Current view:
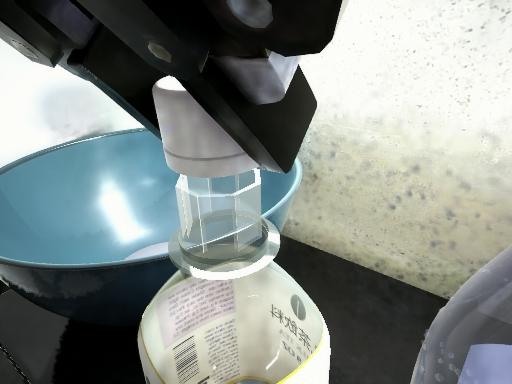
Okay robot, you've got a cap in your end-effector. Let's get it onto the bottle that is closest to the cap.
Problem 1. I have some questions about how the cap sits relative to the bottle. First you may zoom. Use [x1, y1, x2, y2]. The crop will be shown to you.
[120, 60, 270, 210]
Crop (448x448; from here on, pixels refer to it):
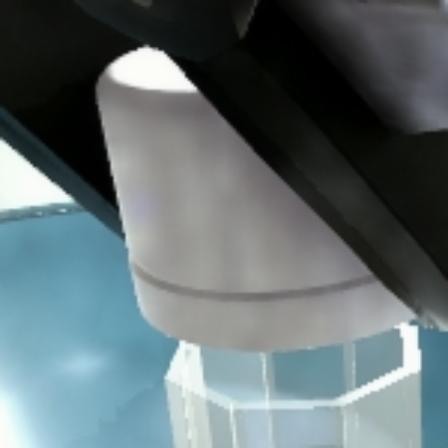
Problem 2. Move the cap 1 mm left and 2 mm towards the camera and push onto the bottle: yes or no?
No. Tilt the cap's top 3.8° right and 3.3° away from the camera, pivoting on its lower end. Then make that move, and guide it straight on.
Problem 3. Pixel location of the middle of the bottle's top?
[296, 351]
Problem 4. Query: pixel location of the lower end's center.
[303, 277]
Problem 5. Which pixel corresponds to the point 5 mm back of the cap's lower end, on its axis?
[296, 224]
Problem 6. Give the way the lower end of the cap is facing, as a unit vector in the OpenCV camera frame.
[0.08, 0.86, 0.50]
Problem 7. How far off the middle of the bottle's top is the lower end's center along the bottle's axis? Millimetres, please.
7 mm
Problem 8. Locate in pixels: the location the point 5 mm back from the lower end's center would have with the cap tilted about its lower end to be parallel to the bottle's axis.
[300, 222]
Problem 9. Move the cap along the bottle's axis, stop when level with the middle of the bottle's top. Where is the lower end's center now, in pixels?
[308, 343]
